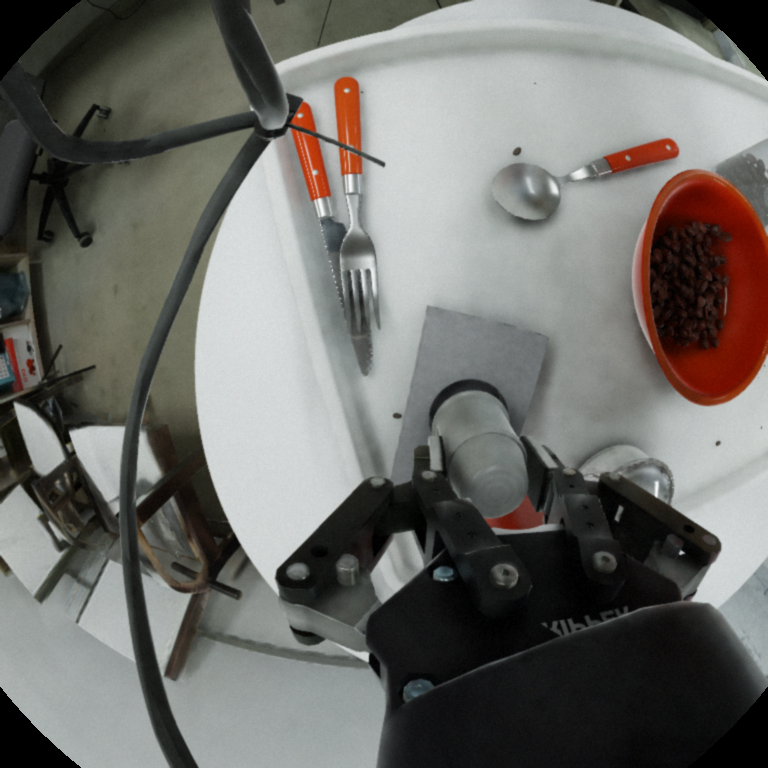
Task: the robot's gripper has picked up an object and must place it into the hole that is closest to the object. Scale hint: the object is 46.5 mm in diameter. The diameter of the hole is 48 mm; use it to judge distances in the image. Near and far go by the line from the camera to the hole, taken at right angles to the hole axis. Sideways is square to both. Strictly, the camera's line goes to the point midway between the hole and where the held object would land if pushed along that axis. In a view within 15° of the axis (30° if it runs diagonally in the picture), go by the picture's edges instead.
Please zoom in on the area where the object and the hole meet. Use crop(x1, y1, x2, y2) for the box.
crop(390, 320, 590, 520)
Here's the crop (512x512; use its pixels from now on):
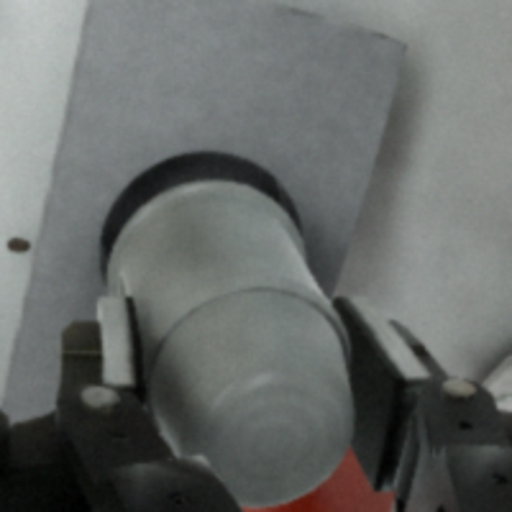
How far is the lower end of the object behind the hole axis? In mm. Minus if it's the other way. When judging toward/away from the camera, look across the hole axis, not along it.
5
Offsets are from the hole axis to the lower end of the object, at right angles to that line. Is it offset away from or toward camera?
Away
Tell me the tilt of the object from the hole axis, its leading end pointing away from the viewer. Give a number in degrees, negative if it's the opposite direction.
0
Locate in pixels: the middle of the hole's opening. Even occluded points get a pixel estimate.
x=202, y=252
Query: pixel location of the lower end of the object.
x=207, y=275
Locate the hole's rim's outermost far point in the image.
x=230, y=339
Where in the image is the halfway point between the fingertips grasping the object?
x=228, y=342
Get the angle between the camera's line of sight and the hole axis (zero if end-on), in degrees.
23
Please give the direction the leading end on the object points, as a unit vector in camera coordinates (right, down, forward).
[0.09, -0.25, 0.96]
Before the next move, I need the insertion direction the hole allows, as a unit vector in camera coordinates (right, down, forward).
[0.11, -0.27, 0.96]
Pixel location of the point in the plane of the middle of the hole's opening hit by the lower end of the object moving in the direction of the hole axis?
x=205, y=270
